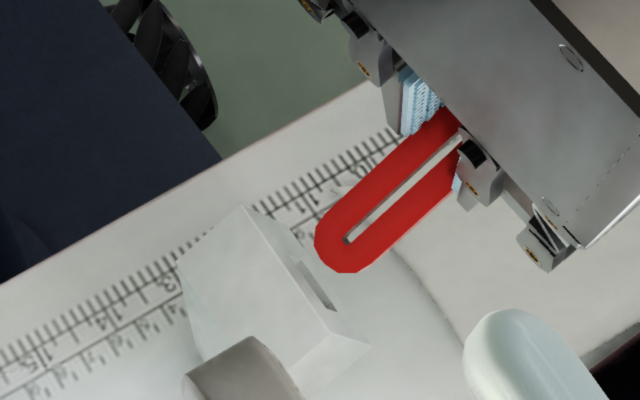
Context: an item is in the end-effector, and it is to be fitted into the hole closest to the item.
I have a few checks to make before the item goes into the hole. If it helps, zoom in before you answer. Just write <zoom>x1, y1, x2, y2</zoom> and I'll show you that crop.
<zoom>180, 90, 490, 400</zoom>
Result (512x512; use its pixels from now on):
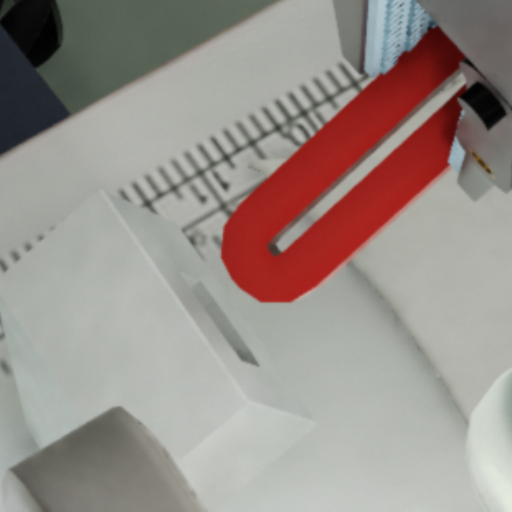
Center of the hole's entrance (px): (220, 319)
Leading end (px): (240, 282)
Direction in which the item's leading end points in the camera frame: [-0.72, 0.67, 0.18]
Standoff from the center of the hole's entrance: 8 mm
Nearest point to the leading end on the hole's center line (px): (253, 291)
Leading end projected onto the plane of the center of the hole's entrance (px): (207, 311)
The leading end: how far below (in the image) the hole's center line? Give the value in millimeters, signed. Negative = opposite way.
-3
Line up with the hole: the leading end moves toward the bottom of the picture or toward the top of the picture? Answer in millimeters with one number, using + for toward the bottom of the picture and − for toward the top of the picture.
3
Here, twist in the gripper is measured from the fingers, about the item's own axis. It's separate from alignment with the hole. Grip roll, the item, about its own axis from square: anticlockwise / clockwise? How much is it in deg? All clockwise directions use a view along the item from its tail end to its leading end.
0.3° anticlockwise
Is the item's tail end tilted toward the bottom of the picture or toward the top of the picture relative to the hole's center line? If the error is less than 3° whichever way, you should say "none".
none
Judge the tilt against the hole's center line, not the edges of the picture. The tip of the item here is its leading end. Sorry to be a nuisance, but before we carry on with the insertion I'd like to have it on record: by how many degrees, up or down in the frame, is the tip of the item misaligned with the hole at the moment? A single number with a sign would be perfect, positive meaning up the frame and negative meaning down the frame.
-1.8°
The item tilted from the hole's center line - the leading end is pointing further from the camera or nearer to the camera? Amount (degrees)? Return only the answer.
0.4° nearer
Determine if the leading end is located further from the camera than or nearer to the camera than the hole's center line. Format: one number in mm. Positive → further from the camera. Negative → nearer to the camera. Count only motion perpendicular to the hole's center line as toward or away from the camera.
-3
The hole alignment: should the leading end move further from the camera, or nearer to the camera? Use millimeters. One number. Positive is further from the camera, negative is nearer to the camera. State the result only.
3
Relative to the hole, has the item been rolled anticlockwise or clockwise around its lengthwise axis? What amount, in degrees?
17.0° anticlockwise
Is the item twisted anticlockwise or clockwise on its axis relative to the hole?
Anticlockwise
